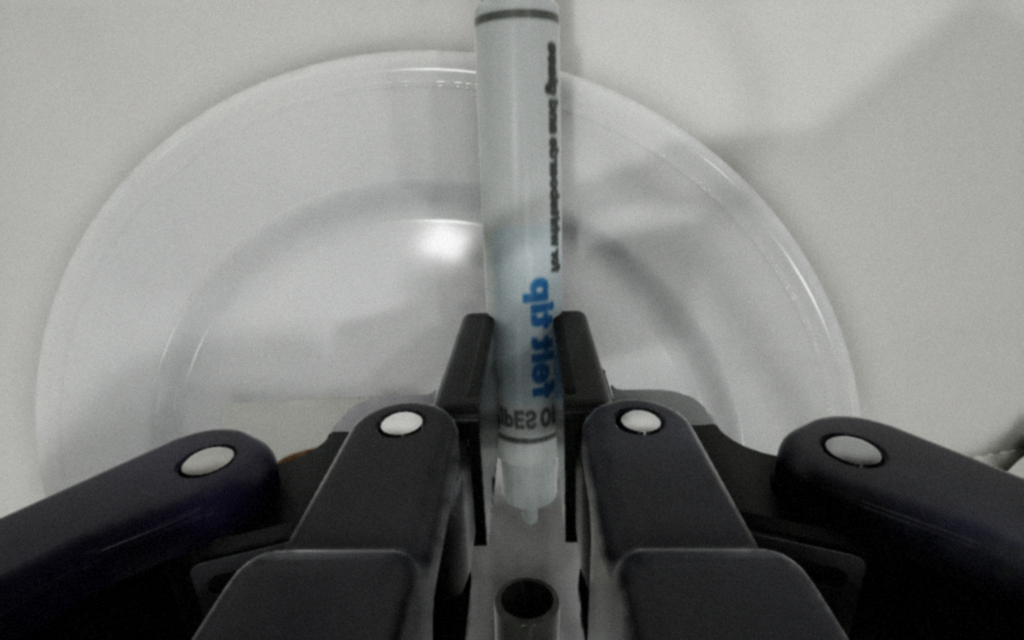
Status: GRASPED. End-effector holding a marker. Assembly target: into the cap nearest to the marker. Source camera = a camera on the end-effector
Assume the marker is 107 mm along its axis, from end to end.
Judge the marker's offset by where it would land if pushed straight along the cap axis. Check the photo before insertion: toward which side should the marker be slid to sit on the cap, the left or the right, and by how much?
The left, 1 mm
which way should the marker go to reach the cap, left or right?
left
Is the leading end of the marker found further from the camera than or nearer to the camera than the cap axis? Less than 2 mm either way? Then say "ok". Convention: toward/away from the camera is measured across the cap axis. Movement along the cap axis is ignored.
nearer
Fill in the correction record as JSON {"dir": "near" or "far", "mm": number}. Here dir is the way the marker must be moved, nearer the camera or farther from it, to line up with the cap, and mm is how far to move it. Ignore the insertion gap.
{"dir": "far", "mm": 3}
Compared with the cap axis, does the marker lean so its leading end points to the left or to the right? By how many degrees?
right, 1.3°
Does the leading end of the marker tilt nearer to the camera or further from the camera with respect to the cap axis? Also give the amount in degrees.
further, 6.5°
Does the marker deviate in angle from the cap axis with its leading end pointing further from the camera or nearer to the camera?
further
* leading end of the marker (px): (530, 522)
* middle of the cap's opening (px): (527, 598)
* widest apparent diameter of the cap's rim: 52 px
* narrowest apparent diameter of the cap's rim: 38 px
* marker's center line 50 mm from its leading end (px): (524, 298)
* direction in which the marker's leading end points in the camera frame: [0.03, 0.95, 0.31]
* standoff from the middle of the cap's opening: 22 mm
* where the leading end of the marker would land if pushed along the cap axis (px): (530, 610)
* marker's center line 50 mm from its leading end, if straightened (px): (530, 291)
